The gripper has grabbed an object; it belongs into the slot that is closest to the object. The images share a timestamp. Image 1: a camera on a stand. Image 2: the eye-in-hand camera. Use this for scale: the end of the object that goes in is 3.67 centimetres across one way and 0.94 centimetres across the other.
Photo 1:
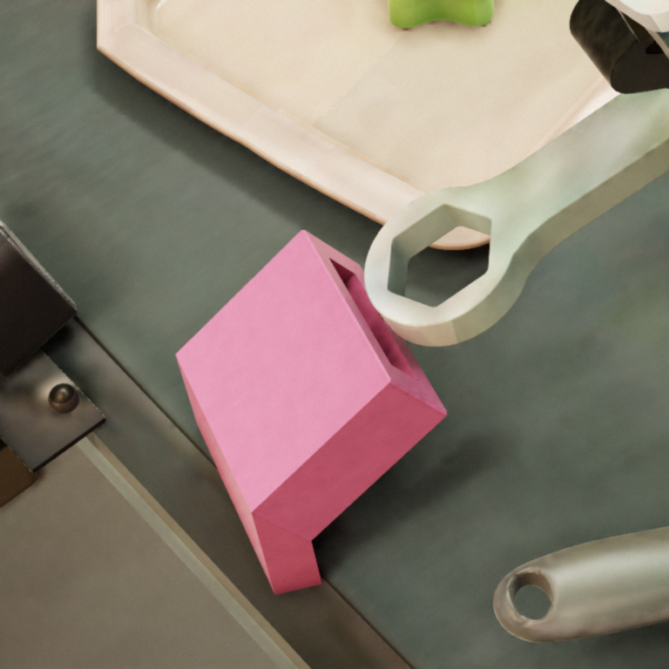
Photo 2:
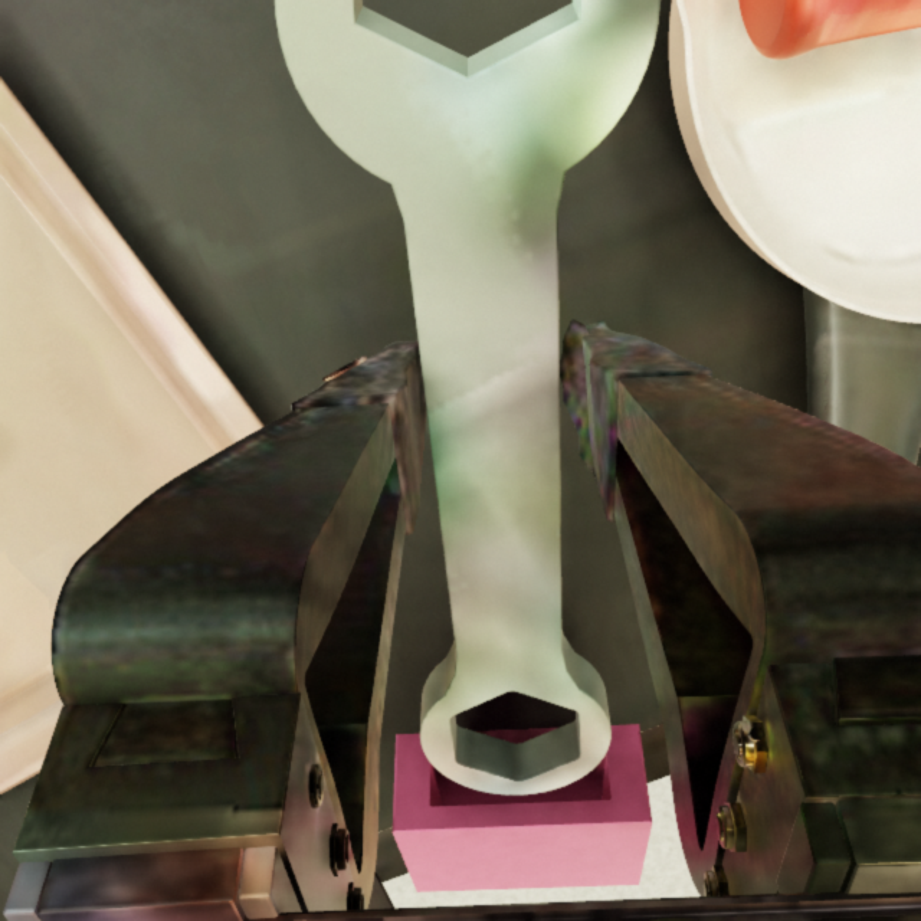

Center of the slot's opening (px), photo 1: (372, 317)
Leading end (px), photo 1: (378, 311)
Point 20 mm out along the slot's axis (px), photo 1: (435, 257)
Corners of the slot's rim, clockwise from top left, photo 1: (328, 257), (355, 274), (418, 381), (391, 364)
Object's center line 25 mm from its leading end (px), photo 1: (471, 249)
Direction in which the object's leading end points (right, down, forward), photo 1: [-0.83, 0.55, 0.10]
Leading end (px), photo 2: (518, 775)
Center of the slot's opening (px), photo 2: (518, 779)
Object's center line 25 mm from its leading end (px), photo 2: (514, 697)
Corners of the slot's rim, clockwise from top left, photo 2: (430, 759), (606, 752), (611, 799), (429, 806)
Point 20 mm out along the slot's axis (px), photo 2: (515, 740)
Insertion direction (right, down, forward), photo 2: [0.08, 0.63, 0.77]
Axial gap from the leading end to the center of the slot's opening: 2 mm
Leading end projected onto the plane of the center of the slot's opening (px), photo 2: (518, 779)
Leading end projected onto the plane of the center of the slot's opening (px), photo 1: (372, 317)
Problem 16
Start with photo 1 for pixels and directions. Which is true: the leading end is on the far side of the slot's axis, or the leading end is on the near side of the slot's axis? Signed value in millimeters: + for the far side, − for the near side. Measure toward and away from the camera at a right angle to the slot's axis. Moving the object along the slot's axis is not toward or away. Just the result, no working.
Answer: 0
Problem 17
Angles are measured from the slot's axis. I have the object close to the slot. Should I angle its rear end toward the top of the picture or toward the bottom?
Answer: Top
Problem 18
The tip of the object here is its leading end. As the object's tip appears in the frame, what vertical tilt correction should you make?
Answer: Tip tilted down
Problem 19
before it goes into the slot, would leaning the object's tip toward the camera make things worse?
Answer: yes
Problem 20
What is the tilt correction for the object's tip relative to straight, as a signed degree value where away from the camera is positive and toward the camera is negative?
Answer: +10°
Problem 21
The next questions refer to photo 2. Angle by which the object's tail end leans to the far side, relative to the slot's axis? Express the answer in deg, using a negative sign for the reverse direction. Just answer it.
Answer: 14
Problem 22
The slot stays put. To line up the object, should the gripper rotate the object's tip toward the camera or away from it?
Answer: Rotate the tip 14° away from the camera.
